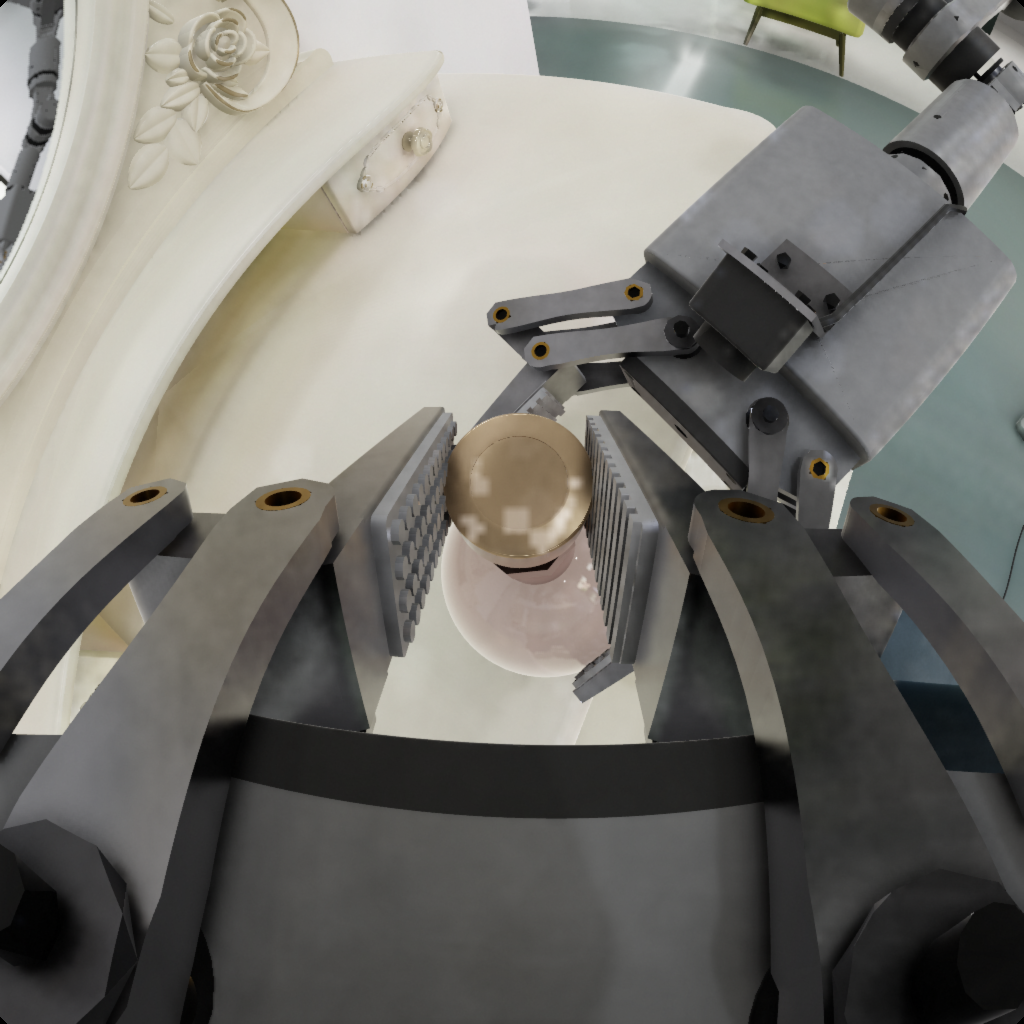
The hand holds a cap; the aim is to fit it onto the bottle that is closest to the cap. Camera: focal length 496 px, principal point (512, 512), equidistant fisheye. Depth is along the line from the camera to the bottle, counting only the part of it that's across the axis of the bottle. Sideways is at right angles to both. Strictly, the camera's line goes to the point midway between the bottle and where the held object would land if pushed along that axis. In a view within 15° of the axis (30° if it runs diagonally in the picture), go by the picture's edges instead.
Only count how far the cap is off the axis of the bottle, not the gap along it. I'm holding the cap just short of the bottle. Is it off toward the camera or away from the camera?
It's off away from the camera.
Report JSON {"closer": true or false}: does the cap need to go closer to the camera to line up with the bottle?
{"closer": true}
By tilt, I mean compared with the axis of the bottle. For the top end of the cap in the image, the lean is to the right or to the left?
right
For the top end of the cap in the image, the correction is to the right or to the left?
left
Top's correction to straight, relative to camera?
3.7° away from the camera.
